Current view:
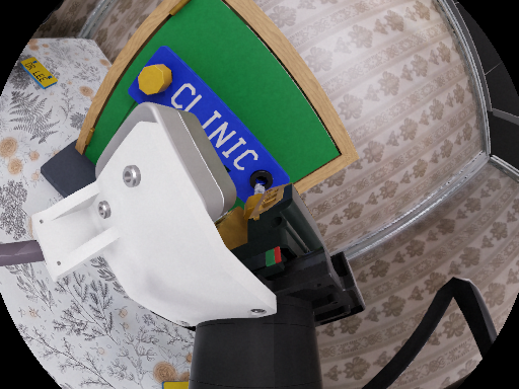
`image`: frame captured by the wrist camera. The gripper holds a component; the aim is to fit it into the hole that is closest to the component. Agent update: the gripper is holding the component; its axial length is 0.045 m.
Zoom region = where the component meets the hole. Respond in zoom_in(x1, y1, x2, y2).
zoom_in(190, 130, 300, 240)
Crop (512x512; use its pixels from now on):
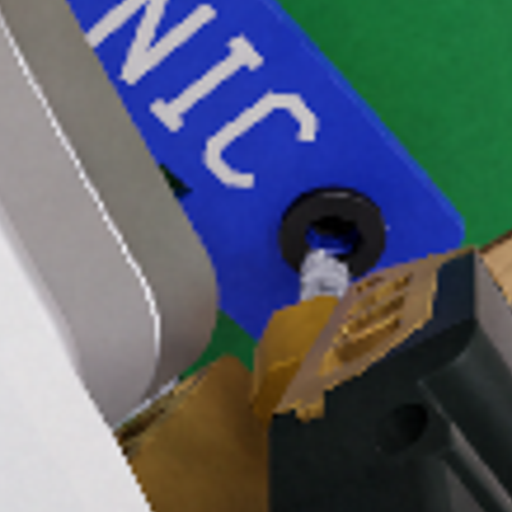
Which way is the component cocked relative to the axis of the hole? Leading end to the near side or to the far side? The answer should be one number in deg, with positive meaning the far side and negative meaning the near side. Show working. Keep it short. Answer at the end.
Leading end at (324, 267)
20 mm back along its center line: (324, 323)
If it were straight, that would be at (325, 328)
The difference has a component of 4.4 px to the near side
At about 4.0 px/mm, that's 4.4 / 4.0 = 1.1 mm
Its back end leans asin(1.1 / 20) = 3° that way, so its leading end points to the far side
So: +3
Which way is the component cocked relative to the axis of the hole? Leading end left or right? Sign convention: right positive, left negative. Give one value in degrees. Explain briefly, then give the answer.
Leading end at (324, 267)
20 mm back along its center line: (324, 323)
If it were straight, that would be at (325, 328)
The difference has a component of 0.6 px left
At about 5.18 px/mm, that's 0.6 / 5.18 = 0.1 mm
Its back end leans asin(0.1 / 20) = 0° that way
So: 0
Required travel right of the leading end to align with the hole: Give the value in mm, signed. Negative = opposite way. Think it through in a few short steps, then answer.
Leading end at (324, 267), hole at (332, 240)
Gap along the axis ≈ 9.8 mm
Pushed straight in, it lands at (323, 241)
Its miss has a component of 9.2 px left
Scale that way ≈ 4.54 px/mm
Offset = 9.2 / 4.54 = 2.0 mm
So: +2.0
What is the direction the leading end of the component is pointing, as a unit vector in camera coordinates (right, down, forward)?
[-0.01, -0.57, 0.82]
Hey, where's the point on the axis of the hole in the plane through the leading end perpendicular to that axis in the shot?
(333, 266)
